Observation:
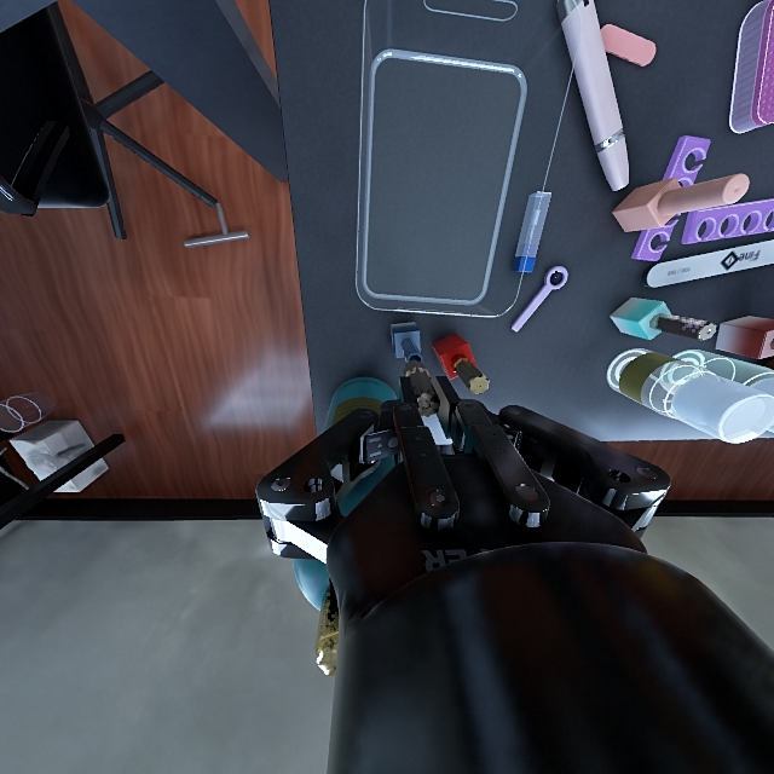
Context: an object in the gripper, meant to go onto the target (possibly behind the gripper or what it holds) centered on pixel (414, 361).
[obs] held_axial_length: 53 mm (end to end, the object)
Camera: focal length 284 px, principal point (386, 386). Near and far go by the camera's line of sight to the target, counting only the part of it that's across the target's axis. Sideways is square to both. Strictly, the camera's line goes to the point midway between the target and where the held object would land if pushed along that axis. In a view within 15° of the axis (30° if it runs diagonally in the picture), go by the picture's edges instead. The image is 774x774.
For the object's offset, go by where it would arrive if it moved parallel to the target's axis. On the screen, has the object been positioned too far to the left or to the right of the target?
It has been positioned too far to the left.
